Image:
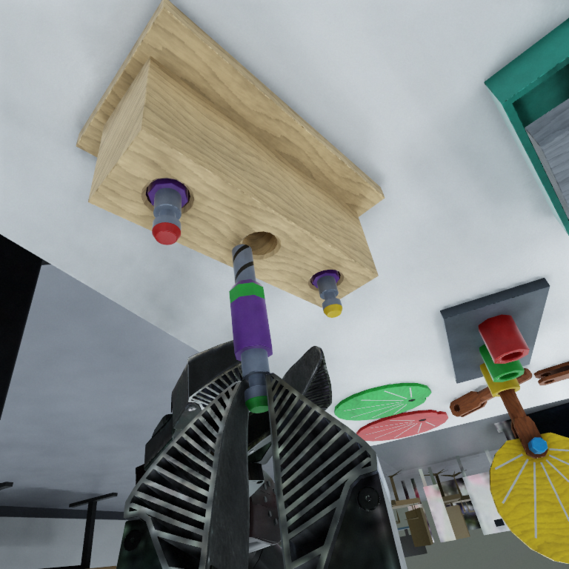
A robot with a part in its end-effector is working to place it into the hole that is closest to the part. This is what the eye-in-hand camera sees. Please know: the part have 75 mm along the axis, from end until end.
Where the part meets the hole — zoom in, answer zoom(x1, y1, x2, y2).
zoom(180, 200, 300, 320)
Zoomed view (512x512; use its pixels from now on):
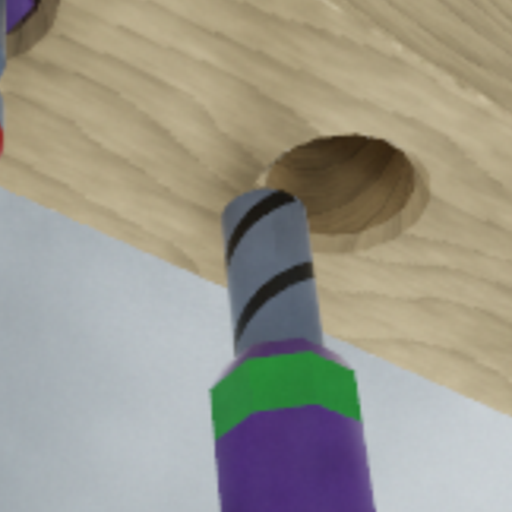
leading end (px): [261, 196]
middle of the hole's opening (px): [342, 196]
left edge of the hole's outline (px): [256, 206]
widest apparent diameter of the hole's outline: 169 px
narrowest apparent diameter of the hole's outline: 111 px
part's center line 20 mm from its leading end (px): [279, 347]
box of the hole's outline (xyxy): [257, 137, 425, 251]
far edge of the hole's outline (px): [346, 250]
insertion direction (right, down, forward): [-0.14, -0.81, 0.57]
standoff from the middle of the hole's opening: 1.5 mm
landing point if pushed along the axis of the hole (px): [260, 185]
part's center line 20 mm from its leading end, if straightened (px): [276, 348]

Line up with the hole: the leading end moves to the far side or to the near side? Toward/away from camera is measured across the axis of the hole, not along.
far side

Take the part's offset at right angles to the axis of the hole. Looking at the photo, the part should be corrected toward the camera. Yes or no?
No

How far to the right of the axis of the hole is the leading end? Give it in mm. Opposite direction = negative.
-8.6
